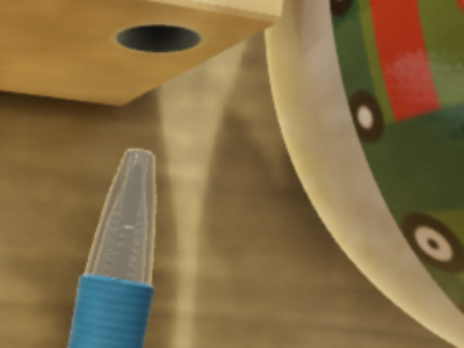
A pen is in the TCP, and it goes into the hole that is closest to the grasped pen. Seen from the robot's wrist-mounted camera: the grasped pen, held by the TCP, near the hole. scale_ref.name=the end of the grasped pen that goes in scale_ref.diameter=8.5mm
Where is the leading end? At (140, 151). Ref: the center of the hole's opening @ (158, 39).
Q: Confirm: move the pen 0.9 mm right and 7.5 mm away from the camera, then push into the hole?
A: Not yet. That move goes the wrong way. Tilt the pen's back end 5 degrees right and 3 degrees away from the camera, pivoting on its leading end. Shift the pen 0.9 mm right and 7.5 mm towards the camera. Then push it straight in.
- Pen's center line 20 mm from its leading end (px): (112, 301)
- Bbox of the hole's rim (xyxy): [116, 25, 200, 52]
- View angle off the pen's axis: 79 degrees
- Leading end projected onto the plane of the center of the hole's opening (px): (149, 58)
